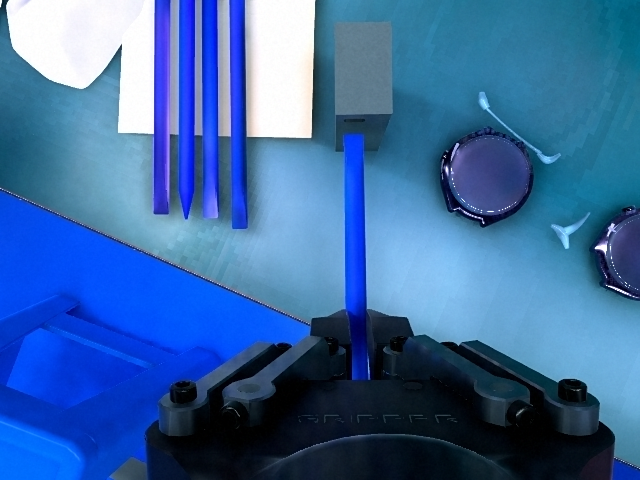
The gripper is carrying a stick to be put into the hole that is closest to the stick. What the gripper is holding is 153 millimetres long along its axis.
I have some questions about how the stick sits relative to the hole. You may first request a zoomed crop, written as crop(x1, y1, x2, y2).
crop(290, 100, 390, 200)
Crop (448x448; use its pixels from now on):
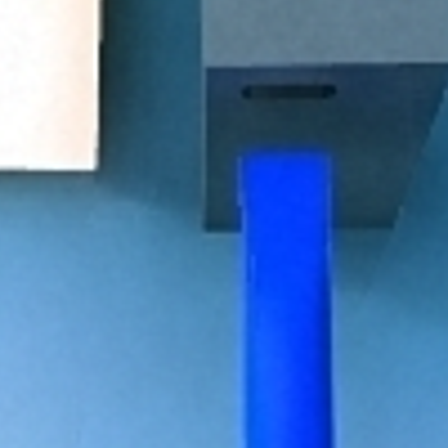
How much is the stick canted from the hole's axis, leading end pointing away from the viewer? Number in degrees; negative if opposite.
13
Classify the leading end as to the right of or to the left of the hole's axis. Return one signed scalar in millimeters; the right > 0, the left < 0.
0
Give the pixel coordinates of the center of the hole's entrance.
[288, 92]
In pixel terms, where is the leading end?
[285, 154]
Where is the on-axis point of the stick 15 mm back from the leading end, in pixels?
[287, 302]
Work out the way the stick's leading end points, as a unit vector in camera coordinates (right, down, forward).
[0.00, -0.96, 0.27]
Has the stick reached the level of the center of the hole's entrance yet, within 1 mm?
no
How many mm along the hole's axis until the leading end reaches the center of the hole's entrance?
5 mm
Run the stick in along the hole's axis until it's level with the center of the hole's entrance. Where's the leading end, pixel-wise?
[284, 96]
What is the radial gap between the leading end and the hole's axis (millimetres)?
2
